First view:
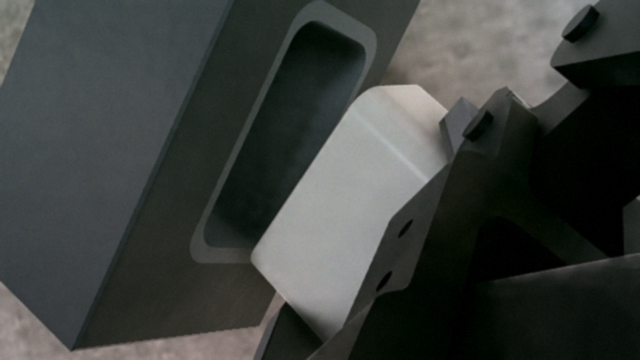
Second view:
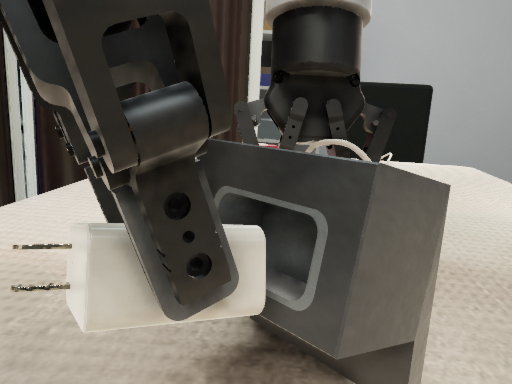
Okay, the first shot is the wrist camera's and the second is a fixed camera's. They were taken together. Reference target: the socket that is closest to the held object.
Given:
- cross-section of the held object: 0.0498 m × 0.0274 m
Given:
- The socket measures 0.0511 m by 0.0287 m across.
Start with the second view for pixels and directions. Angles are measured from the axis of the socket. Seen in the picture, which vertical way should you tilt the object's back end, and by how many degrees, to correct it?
Up, 3.1°
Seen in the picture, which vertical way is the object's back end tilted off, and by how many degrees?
Down, 3.1°
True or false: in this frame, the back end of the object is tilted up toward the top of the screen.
False
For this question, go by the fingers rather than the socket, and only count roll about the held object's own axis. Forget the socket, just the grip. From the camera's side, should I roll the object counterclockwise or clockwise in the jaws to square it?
clockwise
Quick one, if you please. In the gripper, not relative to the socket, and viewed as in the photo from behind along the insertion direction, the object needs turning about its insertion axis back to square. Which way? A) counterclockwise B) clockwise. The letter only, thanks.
B
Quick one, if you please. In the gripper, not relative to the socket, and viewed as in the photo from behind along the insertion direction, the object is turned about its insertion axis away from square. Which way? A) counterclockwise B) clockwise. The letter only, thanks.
A
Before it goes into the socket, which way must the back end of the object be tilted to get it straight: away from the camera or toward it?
The back end must be tilted 15.4° toward the camera.
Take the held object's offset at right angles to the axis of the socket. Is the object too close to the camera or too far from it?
Too far
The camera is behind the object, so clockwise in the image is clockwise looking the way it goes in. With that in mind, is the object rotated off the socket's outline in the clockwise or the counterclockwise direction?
It's rotated off in the counterclockwise direction.
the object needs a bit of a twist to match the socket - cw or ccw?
cw
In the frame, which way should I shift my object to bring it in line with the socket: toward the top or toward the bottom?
top
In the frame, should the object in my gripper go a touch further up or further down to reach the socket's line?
up
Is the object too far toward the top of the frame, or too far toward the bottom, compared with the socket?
Too far toward the bottom
